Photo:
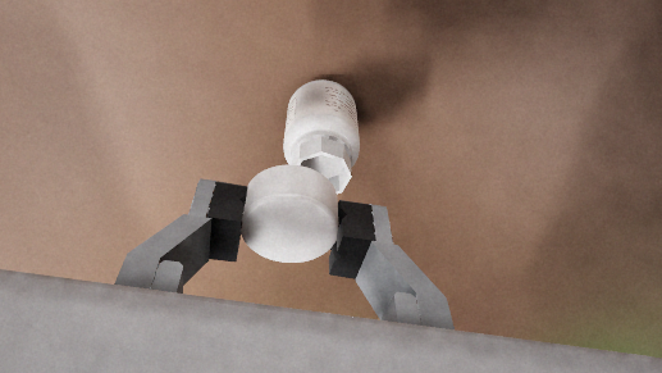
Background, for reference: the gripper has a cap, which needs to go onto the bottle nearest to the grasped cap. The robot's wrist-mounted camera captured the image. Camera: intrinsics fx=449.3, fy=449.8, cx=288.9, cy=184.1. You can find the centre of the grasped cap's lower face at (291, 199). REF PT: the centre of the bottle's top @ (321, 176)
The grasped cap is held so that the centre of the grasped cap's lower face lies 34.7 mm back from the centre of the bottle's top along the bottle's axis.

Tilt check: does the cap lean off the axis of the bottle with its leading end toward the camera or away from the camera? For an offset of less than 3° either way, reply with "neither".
neither
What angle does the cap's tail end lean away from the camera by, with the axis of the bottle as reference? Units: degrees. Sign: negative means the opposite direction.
1.8
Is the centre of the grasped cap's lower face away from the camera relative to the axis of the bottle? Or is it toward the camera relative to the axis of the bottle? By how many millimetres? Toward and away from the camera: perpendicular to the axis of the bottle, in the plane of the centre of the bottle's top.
toward, 17.7 mm
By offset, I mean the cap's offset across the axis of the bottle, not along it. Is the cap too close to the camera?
Yes.
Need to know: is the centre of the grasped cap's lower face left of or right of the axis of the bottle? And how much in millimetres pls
left, 10.4 mm
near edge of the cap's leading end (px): (291, 164)
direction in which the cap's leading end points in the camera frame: [0.05, -0.66, 0.75]
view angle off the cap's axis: 43.7°
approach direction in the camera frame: [0.06, -0.64, 0.77]
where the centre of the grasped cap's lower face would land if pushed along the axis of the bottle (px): (296, 138)
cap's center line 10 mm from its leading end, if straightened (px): (289, 222)
